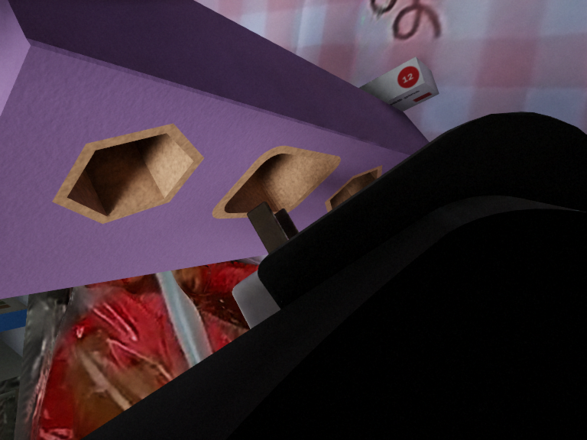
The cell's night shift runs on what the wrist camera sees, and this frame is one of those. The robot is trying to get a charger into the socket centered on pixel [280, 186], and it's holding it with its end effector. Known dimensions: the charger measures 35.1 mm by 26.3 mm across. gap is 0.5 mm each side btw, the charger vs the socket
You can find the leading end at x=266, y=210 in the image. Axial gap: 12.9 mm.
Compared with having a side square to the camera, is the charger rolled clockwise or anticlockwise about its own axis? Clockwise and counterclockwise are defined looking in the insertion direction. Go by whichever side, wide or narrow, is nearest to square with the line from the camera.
anticlockwise

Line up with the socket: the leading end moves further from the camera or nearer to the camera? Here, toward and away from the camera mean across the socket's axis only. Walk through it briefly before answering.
Leading end at x=266, y=210, socket at x=280, y=186
Gap along the axis ≈ 12.9 mm
Pushed straight in, it lands at x=242, y=174
Its miss has a component of 30.8 px nearer to the camera
Scale that way ≈ 1.46 px/mm
Offset = 30.8 / 1.46 = 21.1 mm
=> further

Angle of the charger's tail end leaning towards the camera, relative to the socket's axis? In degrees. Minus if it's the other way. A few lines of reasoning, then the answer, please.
Leading end at x=266, y=210
10 mm back along its center line: x=284, y=242
If it were straight, that would be at x=285, y=241
The difference has a component of 0.5 px further from the camera
At about 1.14 px/mm, that's 0.5 / 1.14 = 0.4 mm
Its tail end leans asin(0.4 / 10) = 2° that way, so its leading end points nearer to the camera
=> -2

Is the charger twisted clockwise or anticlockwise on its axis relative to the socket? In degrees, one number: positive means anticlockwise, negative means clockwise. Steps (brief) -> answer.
Across its leading end, its midline runs from x=257, y=217 to x=275, y=204
Matched to the socket, that would run from x=259, y=217 to x=273, y=204
So it's rolled about 16° clockwise
=> -16

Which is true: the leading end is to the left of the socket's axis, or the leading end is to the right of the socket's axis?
left

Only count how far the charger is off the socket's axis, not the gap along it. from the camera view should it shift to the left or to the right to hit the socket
to the right

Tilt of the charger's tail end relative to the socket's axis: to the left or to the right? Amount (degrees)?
left, 2 degrees

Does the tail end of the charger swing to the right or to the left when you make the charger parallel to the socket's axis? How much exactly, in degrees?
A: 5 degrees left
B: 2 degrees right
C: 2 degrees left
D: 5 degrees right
B

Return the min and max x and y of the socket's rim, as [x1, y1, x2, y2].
[217, 151, 336, 213]

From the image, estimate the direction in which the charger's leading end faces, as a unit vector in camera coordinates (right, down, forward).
[-0.49, -0.82, 0.28]
